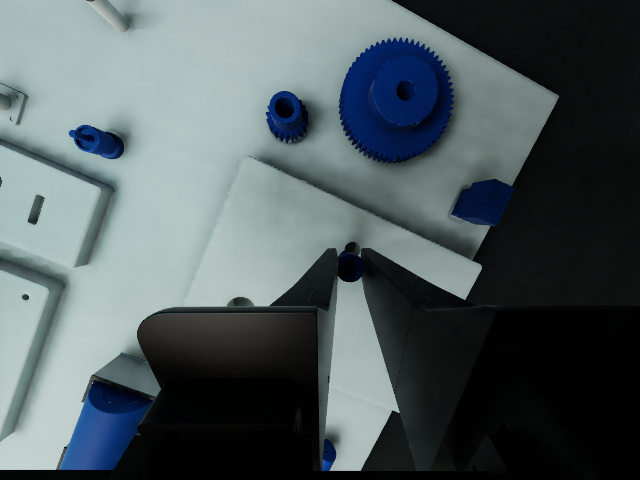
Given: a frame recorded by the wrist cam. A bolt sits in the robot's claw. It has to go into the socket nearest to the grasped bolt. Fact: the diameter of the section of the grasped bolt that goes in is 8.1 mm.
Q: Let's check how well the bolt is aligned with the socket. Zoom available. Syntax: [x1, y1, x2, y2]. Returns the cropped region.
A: [290, 220, 390, 320]
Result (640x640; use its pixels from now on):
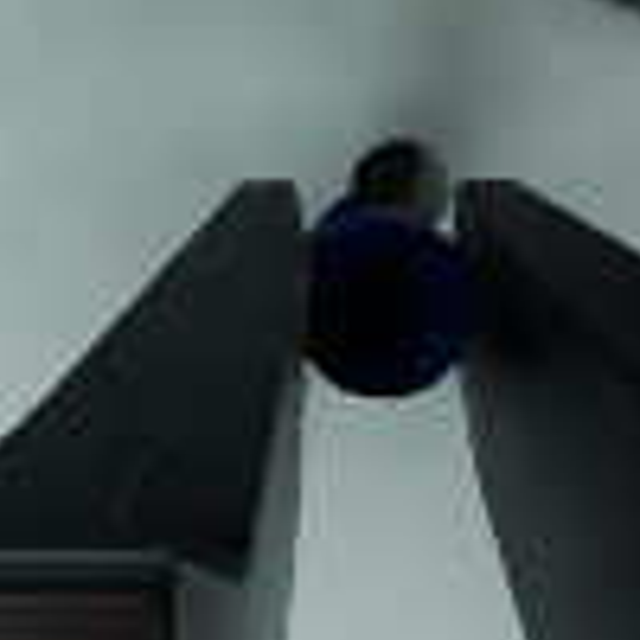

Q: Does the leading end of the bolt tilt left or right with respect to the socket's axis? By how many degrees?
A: Right, 6 degrees

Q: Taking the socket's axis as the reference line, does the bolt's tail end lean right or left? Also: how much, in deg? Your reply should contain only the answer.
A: Left, 6 degrees

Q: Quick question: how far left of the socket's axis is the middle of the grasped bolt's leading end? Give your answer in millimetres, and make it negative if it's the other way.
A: 4

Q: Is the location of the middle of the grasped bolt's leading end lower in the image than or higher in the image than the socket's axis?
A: Lower

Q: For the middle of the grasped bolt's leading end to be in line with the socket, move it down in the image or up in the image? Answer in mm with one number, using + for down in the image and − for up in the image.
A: -4

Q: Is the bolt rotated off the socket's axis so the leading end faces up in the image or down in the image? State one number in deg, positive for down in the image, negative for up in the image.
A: 1

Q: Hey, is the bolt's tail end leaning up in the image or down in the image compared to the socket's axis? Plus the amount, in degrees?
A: Up, 1 degree

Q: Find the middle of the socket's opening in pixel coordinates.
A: (401, 190)

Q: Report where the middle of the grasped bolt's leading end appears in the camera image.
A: (359, 240)

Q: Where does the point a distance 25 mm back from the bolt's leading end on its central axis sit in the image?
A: (380, 301)

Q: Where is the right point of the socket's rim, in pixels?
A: (452, 190)

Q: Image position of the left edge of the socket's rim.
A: (350, 190)

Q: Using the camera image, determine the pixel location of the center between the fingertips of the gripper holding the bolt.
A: (354, 247)

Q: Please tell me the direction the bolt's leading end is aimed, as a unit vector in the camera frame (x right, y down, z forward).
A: [0.05, -0.10, 0.99]

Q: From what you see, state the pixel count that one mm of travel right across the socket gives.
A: 11.2

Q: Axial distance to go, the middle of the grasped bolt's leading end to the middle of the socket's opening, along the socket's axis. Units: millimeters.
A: Can't tell exactly when looking along the axis: roughly 0 to 13 mm. A side view would help.

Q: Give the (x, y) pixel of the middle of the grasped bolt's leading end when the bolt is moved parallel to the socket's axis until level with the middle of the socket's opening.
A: (357, 238)
